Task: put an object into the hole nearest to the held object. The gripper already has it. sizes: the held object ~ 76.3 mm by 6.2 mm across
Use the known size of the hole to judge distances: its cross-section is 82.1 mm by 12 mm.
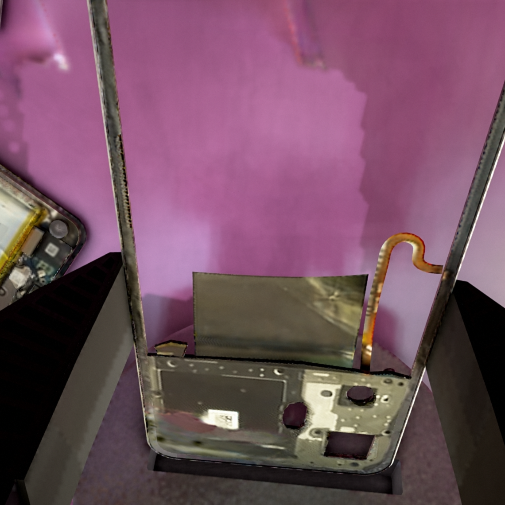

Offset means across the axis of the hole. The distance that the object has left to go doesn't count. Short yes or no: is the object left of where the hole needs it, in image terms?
Yes
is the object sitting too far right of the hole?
no
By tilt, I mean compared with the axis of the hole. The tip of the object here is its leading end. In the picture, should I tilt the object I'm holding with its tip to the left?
Yes
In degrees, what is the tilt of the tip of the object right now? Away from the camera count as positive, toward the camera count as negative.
-7°
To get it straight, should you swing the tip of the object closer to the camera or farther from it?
farther
